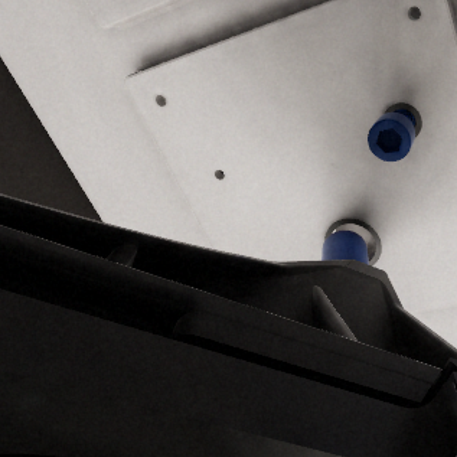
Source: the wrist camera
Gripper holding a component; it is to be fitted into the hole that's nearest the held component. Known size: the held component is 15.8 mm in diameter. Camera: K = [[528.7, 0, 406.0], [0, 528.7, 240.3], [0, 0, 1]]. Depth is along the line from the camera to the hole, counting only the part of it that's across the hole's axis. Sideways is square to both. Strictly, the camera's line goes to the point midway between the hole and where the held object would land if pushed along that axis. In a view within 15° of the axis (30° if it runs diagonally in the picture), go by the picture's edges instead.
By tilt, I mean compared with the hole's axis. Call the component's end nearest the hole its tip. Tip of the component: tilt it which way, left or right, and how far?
13.9° to the right
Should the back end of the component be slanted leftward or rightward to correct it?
It should be slanted leftward.
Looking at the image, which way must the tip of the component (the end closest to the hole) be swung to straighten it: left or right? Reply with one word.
right
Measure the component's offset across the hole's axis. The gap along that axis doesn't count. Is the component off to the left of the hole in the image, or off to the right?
It's off to the left.
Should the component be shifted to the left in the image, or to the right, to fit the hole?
It should be shifted to the right.
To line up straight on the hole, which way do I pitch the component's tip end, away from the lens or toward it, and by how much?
Toward the lens, 9.8°
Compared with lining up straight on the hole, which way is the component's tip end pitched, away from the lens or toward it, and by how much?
Away from the lens, 9.8°
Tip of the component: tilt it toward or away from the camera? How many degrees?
Toward, 9.8°
